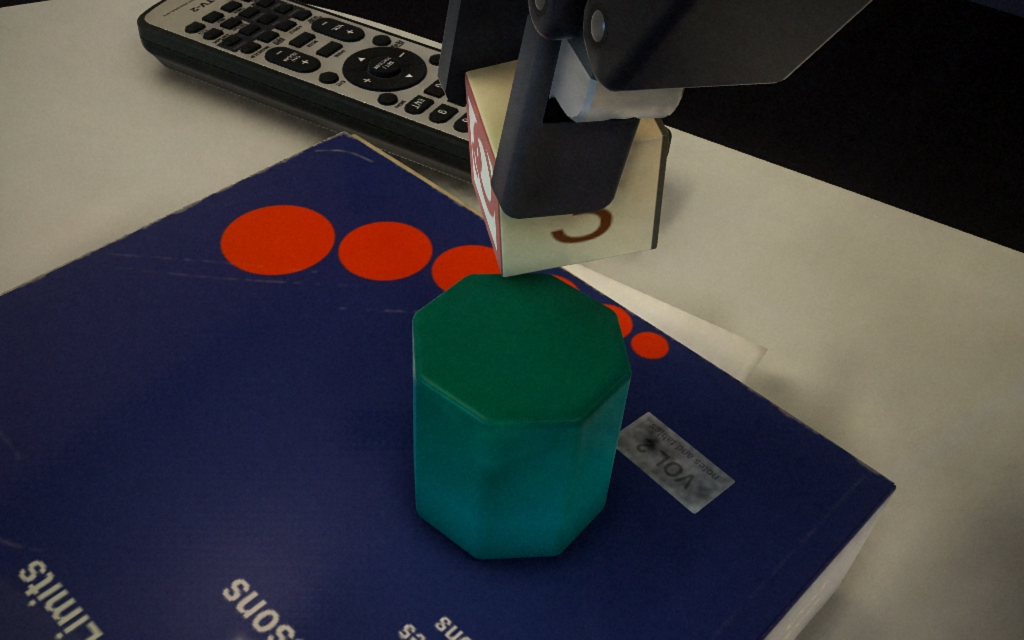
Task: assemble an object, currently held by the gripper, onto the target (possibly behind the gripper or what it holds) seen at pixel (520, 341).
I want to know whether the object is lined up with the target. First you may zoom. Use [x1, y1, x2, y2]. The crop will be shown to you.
[230, 0, 810, 580]
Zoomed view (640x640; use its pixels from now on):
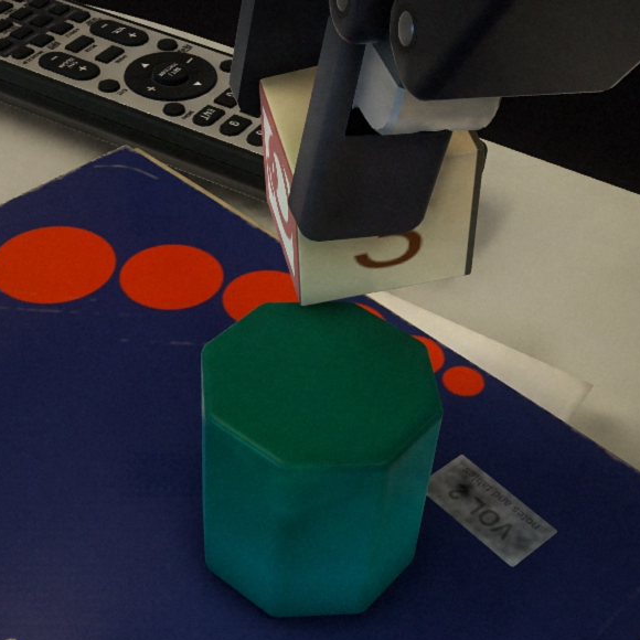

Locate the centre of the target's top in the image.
(320, 376)

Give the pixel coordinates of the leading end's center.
(365, 236)

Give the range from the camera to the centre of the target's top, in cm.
18.8 cm

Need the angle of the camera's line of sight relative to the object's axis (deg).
46.6°

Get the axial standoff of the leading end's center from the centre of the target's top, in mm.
3 mm

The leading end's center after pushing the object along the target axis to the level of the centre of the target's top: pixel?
(364, 249)

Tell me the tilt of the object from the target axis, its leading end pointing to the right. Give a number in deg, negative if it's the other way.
+4.3

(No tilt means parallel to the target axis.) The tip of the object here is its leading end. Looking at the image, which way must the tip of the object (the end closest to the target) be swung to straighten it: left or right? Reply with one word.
left

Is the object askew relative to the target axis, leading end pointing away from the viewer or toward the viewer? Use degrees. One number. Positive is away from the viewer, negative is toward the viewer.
+6.6

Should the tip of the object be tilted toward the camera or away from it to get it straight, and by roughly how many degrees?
Toward the camera, 6.6°

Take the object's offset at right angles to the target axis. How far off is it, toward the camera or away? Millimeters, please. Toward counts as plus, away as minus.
-35 mm

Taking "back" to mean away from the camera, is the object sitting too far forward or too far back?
too far back

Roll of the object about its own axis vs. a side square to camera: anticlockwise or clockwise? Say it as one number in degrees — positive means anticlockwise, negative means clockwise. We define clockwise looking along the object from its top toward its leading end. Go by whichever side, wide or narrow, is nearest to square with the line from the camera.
+15.4

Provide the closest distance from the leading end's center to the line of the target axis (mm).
35 mm
